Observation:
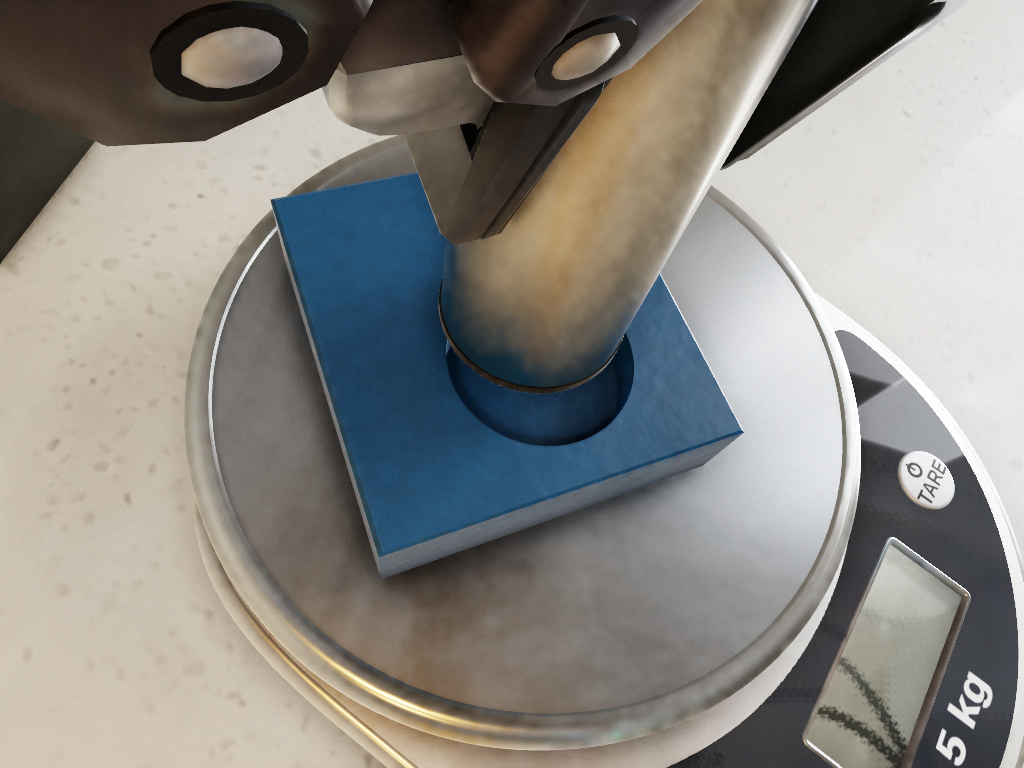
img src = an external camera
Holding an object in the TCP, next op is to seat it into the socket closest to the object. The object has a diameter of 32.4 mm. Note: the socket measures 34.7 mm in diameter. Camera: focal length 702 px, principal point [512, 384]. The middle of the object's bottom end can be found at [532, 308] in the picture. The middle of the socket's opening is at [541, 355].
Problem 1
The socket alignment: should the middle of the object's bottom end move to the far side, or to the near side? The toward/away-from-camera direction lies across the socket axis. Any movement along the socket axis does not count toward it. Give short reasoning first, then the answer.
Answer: Lower end at [532, 308], socket at [541, 355]
Gap along the axis ≈ 8.5 mm
Pushed straight in, it lands at [524, 332]
Its miss has a component of 15.7 px to the far side
Scale that way ≈ 4.74 px/mm
Offset = 15.7 / 4.74 = 3.3 mm
Answer: near side

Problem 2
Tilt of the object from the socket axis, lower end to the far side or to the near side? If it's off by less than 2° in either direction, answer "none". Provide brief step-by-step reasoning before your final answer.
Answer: If it were straight, the object would be seen about 33° from end-on
It's seen about 33° from end-on
Its back end leans 33 - 33 = 0°
Answer: none

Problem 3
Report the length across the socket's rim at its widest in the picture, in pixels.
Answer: 191

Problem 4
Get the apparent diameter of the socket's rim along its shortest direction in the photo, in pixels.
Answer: 166

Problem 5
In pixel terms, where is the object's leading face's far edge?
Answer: [559, 239]

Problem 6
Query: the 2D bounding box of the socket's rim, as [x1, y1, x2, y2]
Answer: [446, 275, 633, 445]

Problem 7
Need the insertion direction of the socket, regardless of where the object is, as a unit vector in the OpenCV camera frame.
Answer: [-0.15, 0.42, 0.89]

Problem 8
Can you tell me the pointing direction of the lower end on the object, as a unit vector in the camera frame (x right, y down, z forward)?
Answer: [-0.14, 0.42, 0.89]

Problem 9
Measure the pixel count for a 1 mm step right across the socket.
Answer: 5.5

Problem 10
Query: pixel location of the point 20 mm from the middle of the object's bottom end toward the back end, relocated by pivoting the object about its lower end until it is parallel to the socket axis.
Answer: [556, 238]
